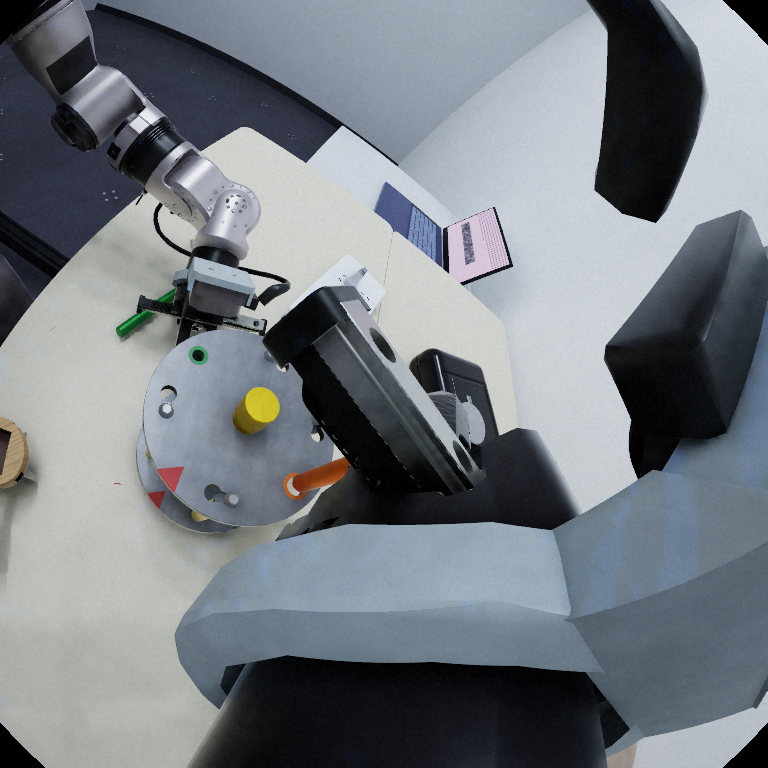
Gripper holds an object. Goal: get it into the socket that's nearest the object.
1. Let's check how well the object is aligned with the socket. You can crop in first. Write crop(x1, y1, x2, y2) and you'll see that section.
crop(270, 440, 370, 540)
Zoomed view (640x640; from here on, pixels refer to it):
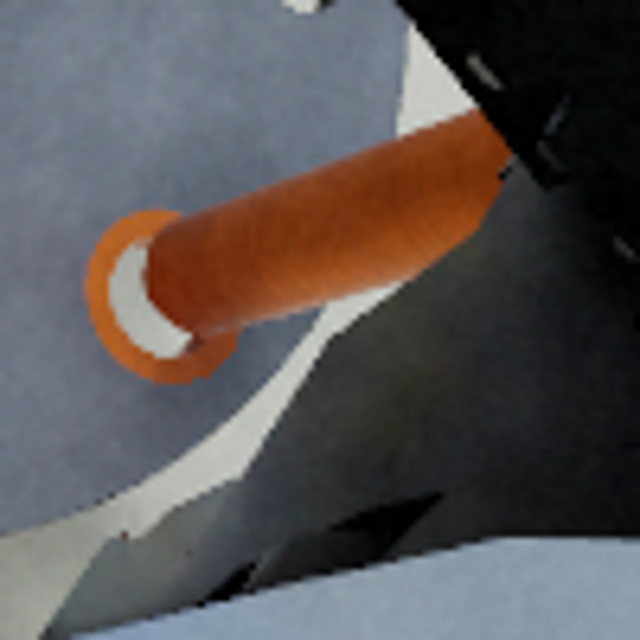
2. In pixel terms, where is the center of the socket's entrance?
[166, 296]
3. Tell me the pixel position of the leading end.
[180, 281]
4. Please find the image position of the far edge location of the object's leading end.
[220, 266]
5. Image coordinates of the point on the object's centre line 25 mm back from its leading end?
[302, 242]
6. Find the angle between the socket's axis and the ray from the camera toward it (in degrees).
28.5 deg
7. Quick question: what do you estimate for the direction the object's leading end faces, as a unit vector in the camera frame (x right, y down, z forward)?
[-0.64, 0.37, 0.68]
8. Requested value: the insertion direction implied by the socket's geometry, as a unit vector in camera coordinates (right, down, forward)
[-0.64, 0.40, 0.66]
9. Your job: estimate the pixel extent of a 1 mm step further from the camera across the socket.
8.6
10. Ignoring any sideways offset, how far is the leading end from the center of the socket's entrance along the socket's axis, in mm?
3.2 mm
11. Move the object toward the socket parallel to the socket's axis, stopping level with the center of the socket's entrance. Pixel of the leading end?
[166, 286]
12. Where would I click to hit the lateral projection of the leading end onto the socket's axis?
[180, 290]
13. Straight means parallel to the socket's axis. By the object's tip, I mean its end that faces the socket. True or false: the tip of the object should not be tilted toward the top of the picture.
True
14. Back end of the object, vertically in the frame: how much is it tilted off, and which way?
1.8°, down
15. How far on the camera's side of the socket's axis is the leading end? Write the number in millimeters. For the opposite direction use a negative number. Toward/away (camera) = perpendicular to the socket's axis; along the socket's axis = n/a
-0.4
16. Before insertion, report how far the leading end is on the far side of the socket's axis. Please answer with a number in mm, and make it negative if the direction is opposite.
0.4
